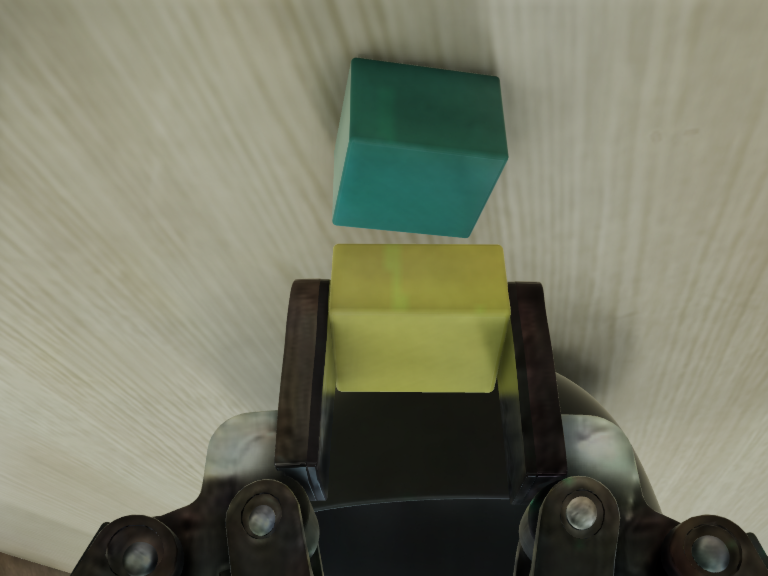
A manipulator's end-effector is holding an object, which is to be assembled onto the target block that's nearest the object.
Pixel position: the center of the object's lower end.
(415, 286)
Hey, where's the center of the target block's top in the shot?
(415, 194)
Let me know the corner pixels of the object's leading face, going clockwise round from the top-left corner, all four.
(332, 240), (503, 241), (487, 326), (339, 326)
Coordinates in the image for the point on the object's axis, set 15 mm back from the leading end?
(417, 348)
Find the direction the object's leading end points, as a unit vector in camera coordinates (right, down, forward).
[0.01, -0.79, 0.62]
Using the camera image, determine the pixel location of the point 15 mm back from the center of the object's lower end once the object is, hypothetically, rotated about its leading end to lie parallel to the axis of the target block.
(417, 353)
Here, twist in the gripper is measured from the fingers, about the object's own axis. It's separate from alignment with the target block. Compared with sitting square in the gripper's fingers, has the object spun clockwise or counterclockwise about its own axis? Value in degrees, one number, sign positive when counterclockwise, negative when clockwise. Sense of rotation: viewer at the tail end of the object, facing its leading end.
-1
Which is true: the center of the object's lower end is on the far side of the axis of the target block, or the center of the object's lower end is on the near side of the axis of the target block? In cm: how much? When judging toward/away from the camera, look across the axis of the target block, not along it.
Near side, 0.4 cm
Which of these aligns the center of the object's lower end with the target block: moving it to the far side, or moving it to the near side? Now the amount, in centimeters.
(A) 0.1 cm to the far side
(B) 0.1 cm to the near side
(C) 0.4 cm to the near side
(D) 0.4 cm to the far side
D
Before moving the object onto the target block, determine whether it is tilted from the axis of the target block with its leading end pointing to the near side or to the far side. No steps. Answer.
Far side
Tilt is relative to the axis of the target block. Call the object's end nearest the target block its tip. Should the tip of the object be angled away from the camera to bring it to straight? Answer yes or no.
no
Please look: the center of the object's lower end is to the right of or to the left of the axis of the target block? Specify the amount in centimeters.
Left, 0.1 cm
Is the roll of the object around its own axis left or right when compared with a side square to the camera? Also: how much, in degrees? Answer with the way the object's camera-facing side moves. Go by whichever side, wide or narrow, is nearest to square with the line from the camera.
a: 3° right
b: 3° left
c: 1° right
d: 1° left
a
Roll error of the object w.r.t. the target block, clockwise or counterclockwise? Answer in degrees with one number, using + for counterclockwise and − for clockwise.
10
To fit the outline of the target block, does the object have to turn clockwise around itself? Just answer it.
Yes
